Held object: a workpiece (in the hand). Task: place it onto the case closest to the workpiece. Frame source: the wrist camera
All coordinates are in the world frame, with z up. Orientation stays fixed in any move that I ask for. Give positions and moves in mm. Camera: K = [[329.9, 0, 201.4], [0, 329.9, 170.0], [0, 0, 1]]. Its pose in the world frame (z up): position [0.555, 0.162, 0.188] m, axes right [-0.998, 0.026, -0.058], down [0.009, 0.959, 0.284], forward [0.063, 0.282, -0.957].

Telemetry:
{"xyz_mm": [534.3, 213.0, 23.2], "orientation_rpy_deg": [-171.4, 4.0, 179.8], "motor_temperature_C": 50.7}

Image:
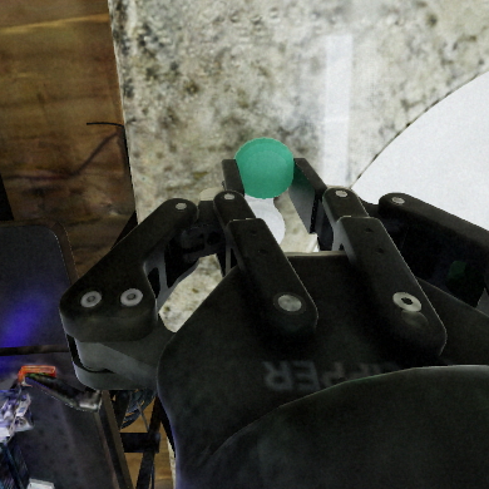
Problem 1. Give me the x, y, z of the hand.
[534.3, 213.0, 23.2]

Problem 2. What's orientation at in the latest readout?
[-171.4, 4.0, 179.8]

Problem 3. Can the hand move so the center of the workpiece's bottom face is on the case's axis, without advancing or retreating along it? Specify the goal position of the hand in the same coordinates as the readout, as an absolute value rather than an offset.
[534.3, 220.8, 23.2]
